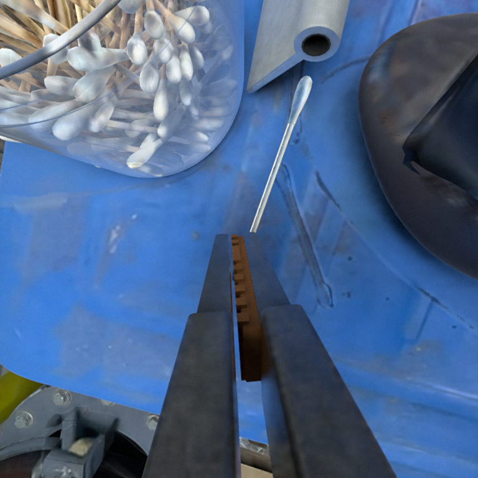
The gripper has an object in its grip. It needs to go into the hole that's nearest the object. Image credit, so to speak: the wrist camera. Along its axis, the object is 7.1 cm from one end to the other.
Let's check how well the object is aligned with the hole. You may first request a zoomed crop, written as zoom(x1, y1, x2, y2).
zoom(180, 0, 390, 210)
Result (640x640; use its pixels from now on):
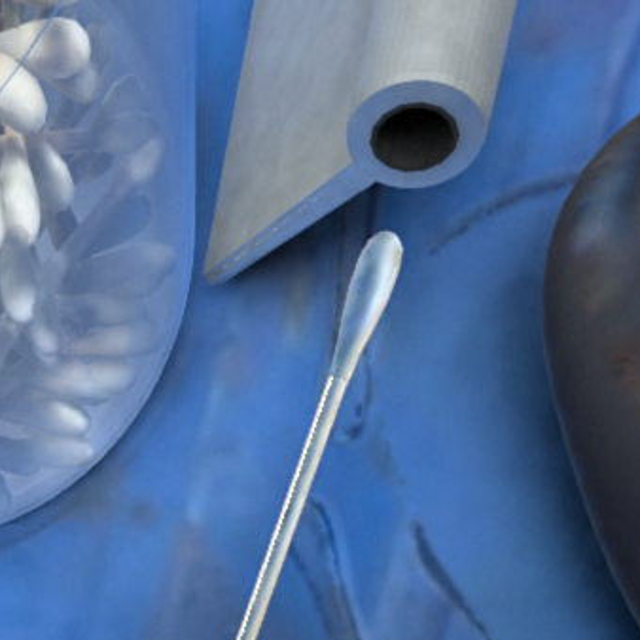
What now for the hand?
Swing the object's rear end 8° right, pivoting on its leading end. Shift the object 4.9 mm towards the camera. Then guide it straight in.
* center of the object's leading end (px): [388, 236]
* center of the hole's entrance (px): [413, 139]
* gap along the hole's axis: 5.9 mm
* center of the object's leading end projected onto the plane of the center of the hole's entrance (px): [401, 176]
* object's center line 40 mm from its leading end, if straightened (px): [306, 617]
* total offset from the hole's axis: 4.9 mm
